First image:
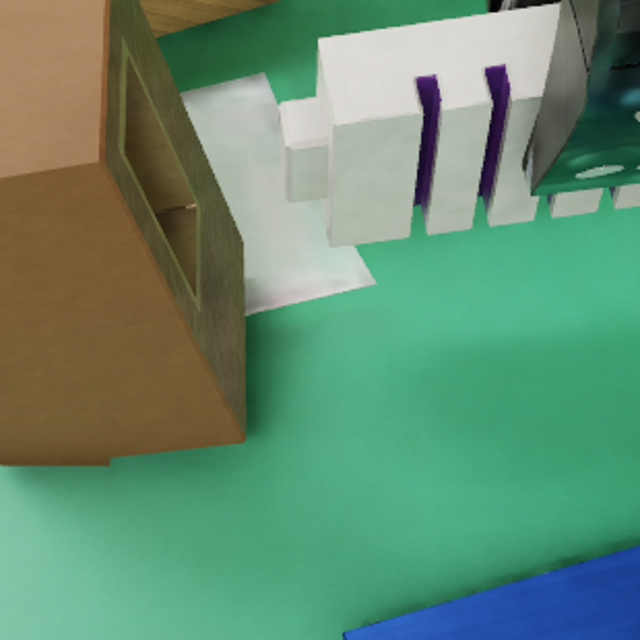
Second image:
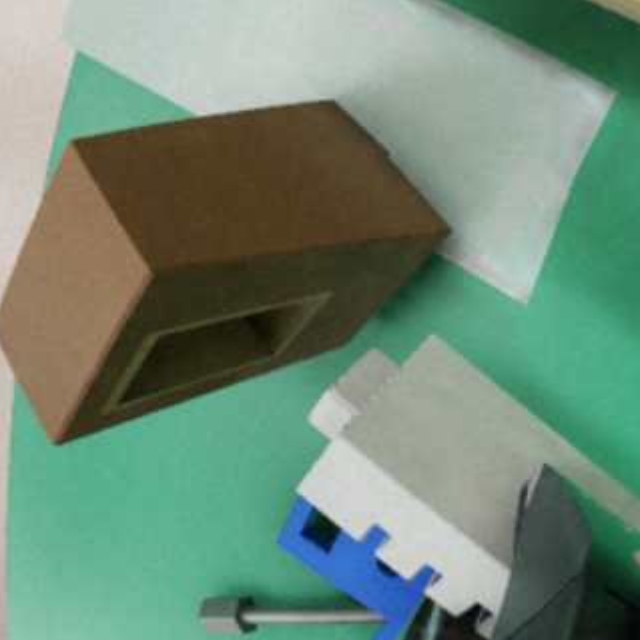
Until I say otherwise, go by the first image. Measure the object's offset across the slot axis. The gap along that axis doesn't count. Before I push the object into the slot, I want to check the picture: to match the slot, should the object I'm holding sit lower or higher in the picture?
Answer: lower
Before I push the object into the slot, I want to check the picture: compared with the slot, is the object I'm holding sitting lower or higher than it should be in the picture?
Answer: higher
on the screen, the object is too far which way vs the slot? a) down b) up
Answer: b
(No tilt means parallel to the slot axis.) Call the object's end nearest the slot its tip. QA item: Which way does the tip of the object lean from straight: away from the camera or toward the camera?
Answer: The tip leans 13.4° toward the camera.
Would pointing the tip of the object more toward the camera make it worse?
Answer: Yes
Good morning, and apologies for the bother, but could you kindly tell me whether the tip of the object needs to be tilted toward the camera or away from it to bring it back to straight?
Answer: Away
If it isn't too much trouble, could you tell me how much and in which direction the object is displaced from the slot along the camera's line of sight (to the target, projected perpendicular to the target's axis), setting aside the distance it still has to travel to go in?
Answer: 11 mm away from the camera
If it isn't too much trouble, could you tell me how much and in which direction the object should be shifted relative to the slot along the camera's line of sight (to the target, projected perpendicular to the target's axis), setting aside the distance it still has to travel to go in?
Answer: 11 mm toward the camera
